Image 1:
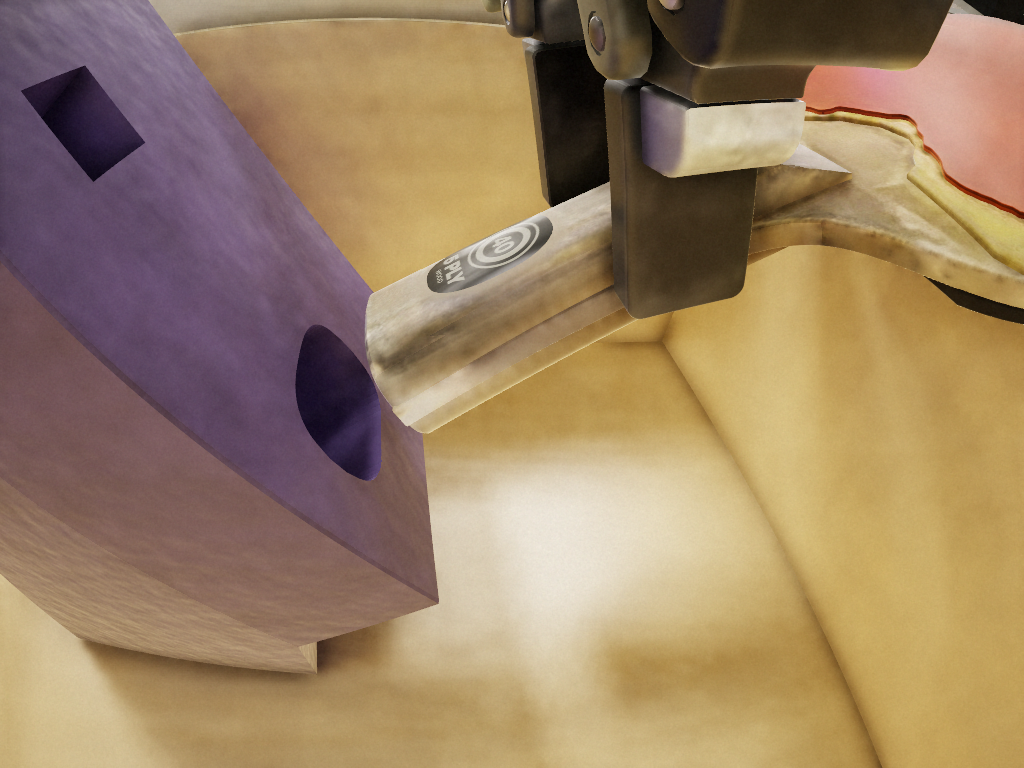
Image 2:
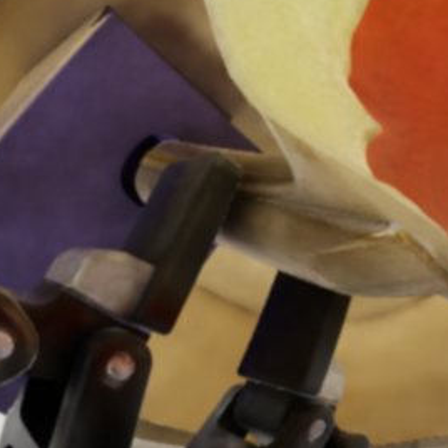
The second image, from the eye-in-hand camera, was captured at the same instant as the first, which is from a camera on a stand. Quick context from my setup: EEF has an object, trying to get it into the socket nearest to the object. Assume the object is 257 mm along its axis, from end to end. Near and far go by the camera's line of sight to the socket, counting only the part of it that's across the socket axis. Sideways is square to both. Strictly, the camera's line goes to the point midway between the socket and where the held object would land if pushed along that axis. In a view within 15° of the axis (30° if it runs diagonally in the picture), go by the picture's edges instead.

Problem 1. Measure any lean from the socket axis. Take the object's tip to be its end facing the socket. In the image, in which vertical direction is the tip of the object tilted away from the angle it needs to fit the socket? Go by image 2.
Down

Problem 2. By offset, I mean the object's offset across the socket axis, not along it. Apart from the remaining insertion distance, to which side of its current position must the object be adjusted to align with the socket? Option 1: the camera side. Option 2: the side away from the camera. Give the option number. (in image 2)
2
